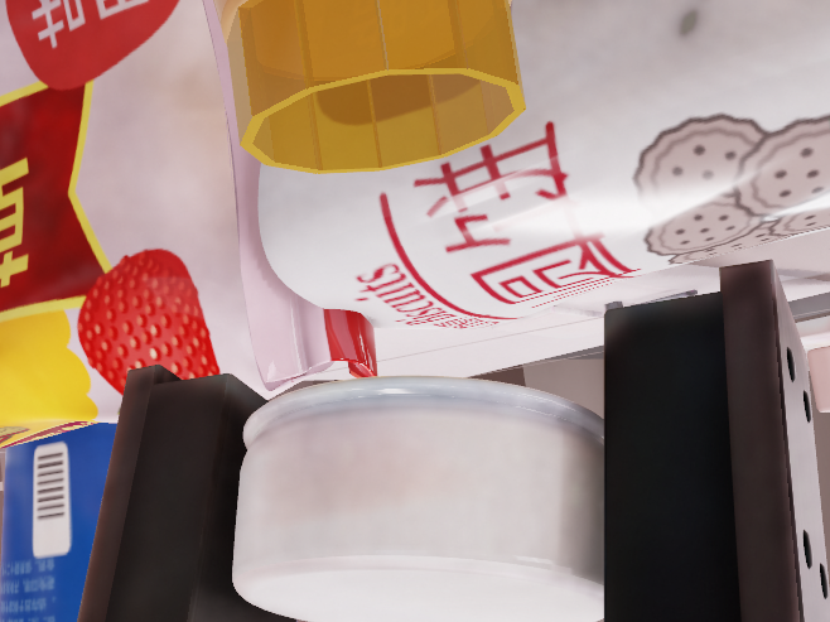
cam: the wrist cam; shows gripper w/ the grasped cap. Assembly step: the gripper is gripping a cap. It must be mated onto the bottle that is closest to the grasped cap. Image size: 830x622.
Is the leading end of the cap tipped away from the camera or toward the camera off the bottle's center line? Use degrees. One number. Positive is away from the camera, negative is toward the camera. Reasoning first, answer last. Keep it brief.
If it were straight, the cap would be seen about 87° from end-on
It's seen about 72° from end-on
Its back end leans 87 - 72 = 15° toward the camera, so its leading end points away from the camera
Answer: 15

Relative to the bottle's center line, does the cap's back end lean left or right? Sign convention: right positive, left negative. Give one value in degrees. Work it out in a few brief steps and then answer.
Leading end at (430, 443)
10 mm back along its center line: (427, 537)
If it were straight, that would be at (444, 538)
The difference has a component of 16.5 px left
At about 9.75 px/mm, that's 16.5 / 9.75 = 1.7 mm
Its back end leans asin(1.7 / 10) = 10° that way, so its leading end points right
Answer: -10

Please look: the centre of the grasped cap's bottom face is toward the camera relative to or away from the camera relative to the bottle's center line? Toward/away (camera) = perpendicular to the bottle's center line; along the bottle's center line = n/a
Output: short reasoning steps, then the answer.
Leading end at (430, 443), bottle at (384, 126)
Gap along the axis ≈ 37.0 mm
Pushed straight on, it lands at (381, 107)
Its miss has a component of 20.0 px toward the camera
Scale that way ≈ 3.09 px/mm
Offset = 20.0 / 3.09 = 6.5 mm
Answer: toward

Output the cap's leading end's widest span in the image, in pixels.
377 px

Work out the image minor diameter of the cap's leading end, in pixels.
121 px

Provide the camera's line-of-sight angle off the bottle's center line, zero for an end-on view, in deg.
71 degrees

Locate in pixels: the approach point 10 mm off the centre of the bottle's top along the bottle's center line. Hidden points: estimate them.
(396, 210)

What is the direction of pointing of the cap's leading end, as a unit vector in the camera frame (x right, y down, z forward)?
[0.05, -0.92, 0.38]
